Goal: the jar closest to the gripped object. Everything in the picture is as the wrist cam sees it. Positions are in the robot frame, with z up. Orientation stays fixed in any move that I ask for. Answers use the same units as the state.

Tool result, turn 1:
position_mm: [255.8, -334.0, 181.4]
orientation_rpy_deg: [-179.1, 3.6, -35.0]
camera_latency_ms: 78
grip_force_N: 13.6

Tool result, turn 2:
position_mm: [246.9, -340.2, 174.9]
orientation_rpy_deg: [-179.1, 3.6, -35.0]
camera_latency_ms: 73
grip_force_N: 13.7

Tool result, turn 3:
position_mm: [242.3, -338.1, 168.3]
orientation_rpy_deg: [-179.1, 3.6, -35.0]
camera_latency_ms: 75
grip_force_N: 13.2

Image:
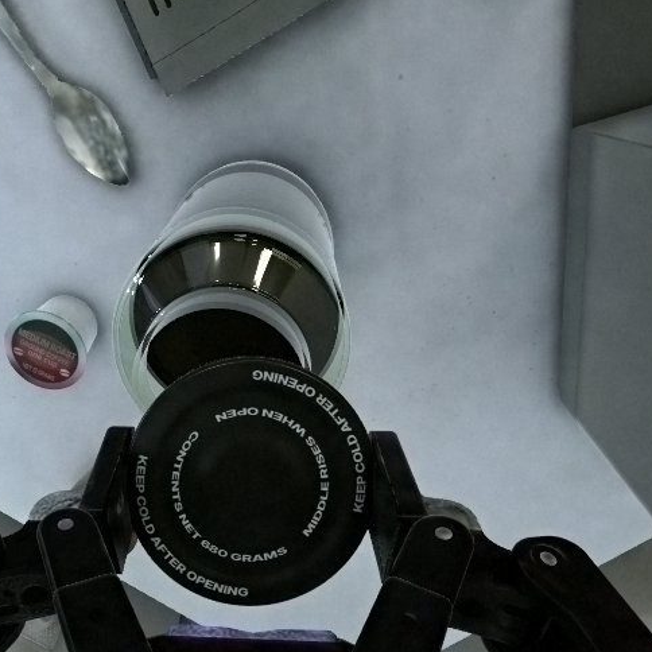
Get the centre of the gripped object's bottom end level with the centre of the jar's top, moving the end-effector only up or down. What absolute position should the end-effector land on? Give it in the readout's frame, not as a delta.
[242.3, -338.1, 126.1]
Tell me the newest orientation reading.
[-179.1, 3.6, -35.0]
